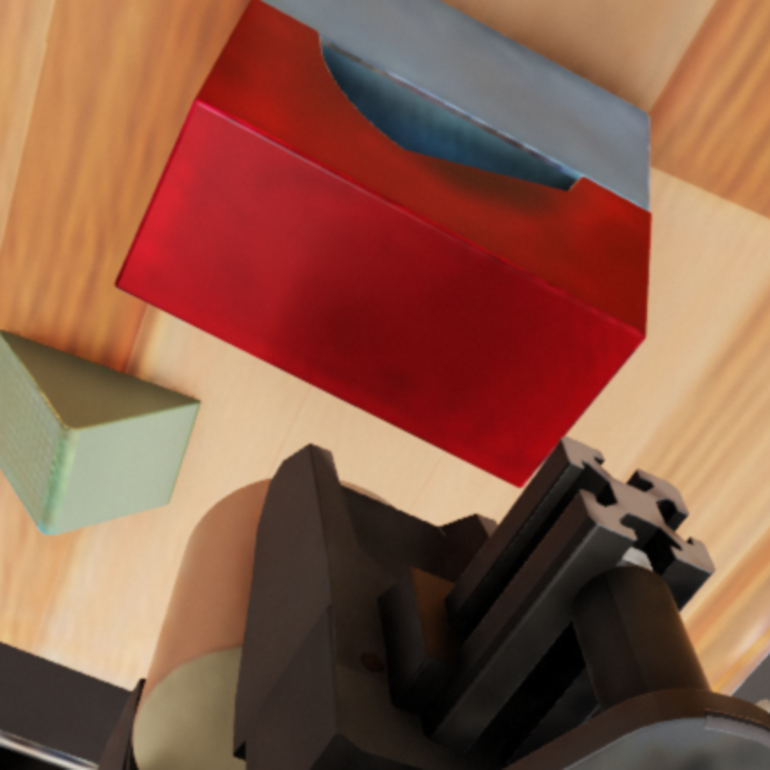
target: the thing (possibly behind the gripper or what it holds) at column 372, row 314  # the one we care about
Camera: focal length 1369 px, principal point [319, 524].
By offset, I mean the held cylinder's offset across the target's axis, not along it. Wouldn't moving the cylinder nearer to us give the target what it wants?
Yes
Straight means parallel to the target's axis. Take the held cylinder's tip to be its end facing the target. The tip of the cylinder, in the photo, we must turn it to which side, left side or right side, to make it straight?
right
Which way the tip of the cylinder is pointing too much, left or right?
It points too much to the left.
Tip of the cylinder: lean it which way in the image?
Right
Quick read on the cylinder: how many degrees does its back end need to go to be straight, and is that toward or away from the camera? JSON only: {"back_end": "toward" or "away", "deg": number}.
{"back_end": "away", "deg": 9}
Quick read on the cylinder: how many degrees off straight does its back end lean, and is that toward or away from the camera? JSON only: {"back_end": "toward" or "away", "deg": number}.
{"back_end": "toward", "deg": 9}
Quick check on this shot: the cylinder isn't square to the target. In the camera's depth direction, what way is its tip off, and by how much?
Away from the camera, 9°
